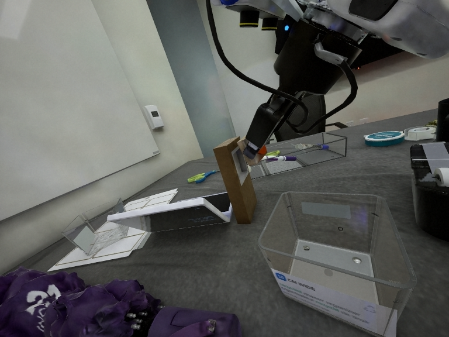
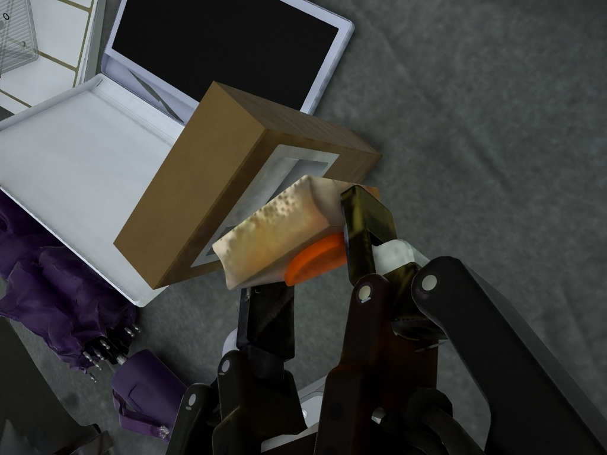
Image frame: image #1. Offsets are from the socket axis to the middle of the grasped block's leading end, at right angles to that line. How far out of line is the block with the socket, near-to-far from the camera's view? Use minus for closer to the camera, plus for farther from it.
+7.3 mm
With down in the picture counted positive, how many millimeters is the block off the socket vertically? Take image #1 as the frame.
-24.0 mm
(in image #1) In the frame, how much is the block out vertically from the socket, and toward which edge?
24.0 mm, toward the top edge
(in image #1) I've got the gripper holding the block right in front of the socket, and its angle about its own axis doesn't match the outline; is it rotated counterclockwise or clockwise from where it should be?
It's rotated 5° counterclockwise from where it should be.
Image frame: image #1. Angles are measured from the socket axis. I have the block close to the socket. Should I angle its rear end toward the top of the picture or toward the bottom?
Bottom
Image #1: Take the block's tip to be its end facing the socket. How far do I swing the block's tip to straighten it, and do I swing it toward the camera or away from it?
21°, toward the camera
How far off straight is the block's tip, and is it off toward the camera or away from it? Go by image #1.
21°, away from the camera
